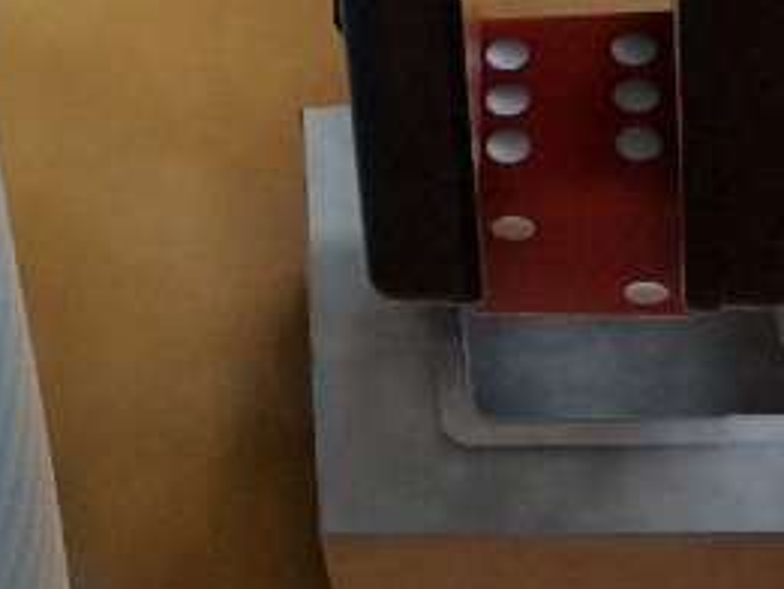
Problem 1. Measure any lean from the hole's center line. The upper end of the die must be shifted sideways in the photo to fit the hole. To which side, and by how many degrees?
Right, 2°
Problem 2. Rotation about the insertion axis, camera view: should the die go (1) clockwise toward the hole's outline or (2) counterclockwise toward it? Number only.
2
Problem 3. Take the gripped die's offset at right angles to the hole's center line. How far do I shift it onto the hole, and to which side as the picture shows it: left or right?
2 mm to the right
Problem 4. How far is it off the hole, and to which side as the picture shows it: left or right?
2 mm to the left
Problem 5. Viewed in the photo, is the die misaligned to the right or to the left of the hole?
Left
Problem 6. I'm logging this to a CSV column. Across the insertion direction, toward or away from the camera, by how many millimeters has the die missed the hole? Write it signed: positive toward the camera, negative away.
-2
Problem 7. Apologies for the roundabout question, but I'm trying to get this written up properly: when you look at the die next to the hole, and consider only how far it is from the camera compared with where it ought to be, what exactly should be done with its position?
Move it closer to the camera
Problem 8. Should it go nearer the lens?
Yes
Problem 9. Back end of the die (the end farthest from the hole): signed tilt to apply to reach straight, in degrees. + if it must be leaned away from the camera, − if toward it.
-3°
